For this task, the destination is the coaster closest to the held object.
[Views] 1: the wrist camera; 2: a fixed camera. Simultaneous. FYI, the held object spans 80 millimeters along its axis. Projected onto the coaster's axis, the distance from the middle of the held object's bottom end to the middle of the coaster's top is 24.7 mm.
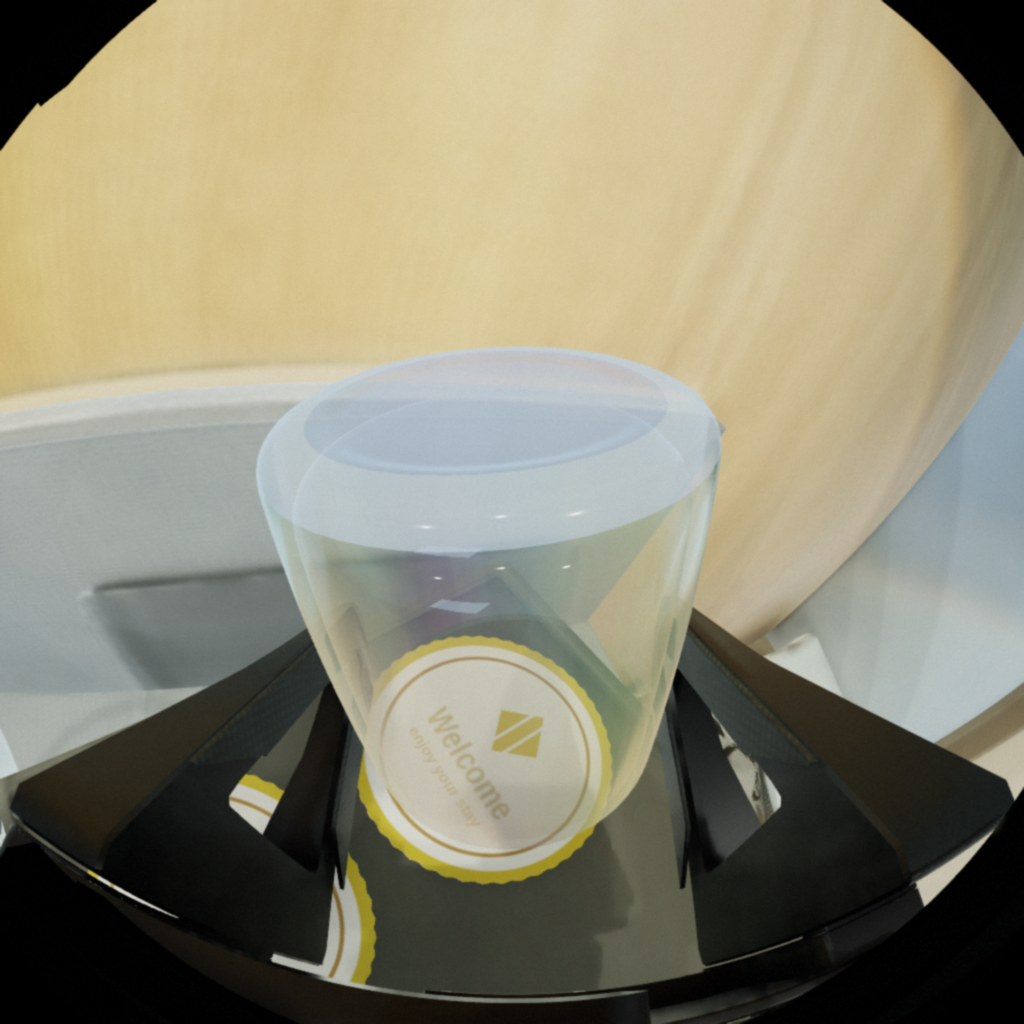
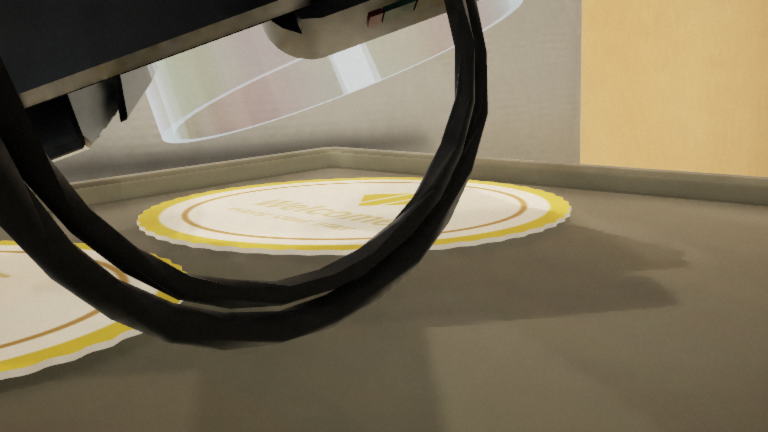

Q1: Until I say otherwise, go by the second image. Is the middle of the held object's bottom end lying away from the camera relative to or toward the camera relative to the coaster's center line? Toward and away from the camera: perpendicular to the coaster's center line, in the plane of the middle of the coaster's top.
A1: Away
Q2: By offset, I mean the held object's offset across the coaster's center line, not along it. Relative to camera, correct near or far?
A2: Near
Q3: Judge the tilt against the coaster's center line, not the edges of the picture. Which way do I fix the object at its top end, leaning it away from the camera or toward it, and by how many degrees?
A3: Toward the camera, 10°
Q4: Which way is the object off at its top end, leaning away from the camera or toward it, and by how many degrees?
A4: Away from the camera, 10°
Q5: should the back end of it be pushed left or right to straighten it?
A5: right
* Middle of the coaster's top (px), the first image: (489, 751)
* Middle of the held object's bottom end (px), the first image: (510, 713)
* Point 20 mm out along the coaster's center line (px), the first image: (508, 731)
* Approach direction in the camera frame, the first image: [-0.28, 0.69, 0.67]
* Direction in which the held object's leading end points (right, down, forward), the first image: [0.04, 0.84, 0.54]
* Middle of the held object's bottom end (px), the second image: (344, 72)
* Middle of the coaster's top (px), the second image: (355, 206)
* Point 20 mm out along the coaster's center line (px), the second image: (352, 99)
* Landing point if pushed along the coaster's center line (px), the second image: (348, 203)
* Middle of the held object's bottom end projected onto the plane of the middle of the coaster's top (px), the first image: (486, 740)
